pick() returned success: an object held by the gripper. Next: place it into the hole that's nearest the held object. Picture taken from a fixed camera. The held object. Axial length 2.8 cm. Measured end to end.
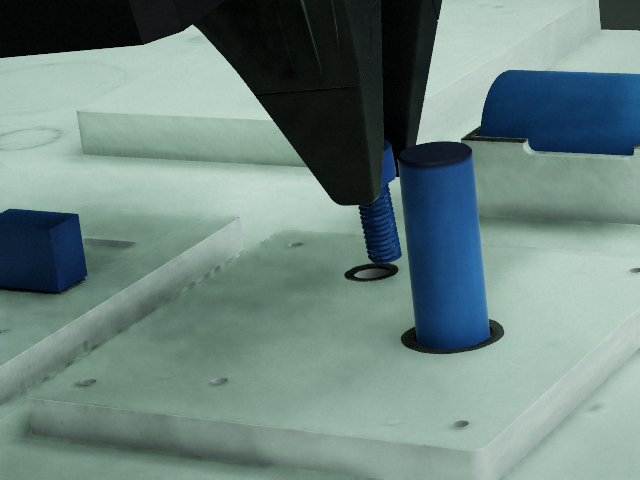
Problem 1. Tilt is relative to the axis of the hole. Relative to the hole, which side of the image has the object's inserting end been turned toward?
Right
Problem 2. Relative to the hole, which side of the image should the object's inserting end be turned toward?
Left
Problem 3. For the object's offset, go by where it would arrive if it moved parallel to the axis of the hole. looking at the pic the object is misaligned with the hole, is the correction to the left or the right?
to the left
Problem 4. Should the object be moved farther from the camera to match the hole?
Yes
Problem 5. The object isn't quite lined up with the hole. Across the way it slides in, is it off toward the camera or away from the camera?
toward
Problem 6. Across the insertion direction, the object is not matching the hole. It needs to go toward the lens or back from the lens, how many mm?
Back from the lens, 3.2 mm.
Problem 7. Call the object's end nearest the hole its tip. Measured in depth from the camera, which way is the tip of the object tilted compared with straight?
Away from the camera
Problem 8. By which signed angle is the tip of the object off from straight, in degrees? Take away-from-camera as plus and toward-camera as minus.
+6°
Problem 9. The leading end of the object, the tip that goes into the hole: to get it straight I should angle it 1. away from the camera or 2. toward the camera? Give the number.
2
